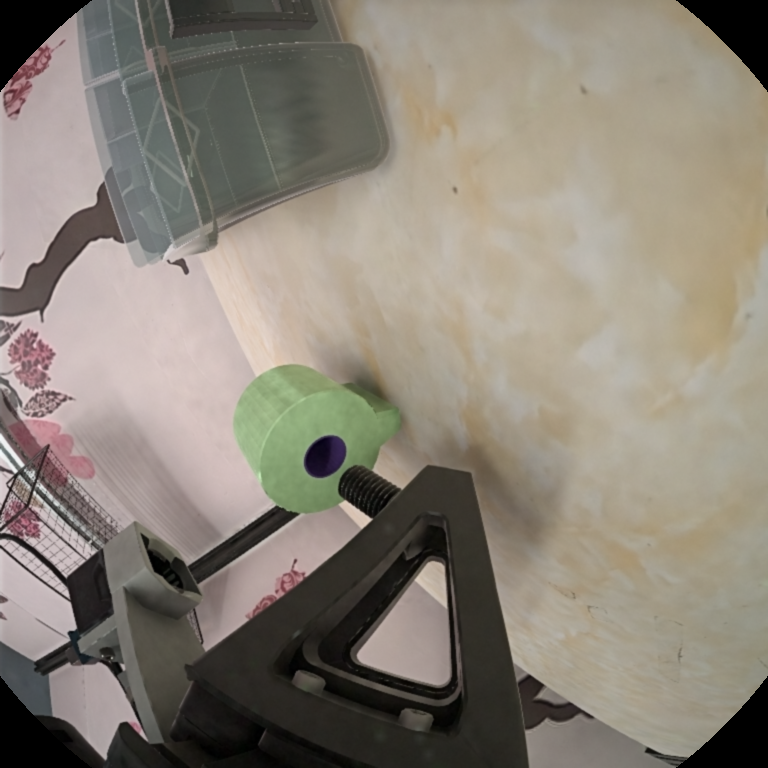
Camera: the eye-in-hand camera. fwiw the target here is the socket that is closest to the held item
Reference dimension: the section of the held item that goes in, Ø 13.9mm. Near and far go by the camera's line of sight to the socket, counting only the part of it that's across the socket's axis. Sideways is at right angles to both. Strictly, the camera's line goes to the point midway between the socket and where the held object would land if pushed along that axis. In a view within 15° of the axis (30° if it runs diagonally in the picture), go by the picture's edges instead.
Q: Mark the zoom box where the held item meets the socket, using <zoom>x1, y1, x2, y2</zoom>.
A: <zoom>280, 390, 470, 580</zoom>
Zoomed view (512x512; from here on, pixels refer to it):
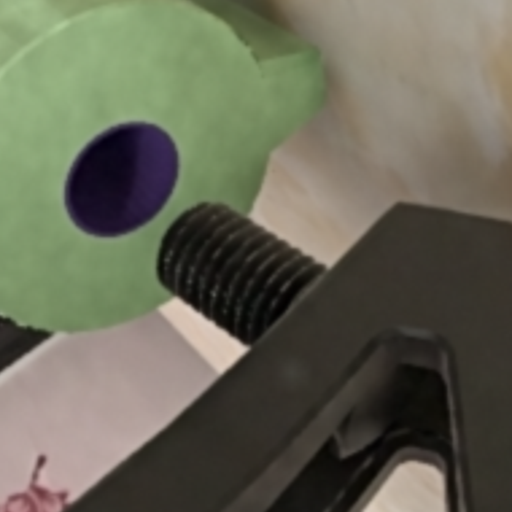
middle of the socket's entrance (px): (123, 181)
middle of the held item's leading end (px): (187, 243)
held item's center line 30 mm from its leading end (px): (371, 363)
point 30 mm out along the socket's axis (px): (250, 299)
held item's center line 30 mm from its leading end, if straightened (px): (335, 375)
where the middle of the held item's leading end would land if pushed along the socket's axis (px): (141, 199)

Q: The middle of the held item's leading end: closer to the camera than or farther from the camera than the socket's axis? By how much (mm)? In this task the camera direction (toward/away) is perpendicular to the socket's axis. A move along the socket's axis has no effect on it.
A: farther, 4.8 mm

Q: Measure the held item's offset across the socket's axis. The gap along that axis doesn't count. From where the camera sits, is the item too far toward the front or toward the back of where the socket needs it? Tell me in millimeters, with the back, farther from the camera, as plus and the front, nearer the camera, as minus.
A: +4.8 mm

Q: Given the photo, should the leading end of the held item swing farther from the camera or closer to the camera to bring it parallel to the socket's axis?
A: farther

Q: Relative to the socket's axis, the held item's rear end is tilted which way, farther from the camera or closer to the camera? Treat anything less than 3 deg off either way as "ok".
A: farther
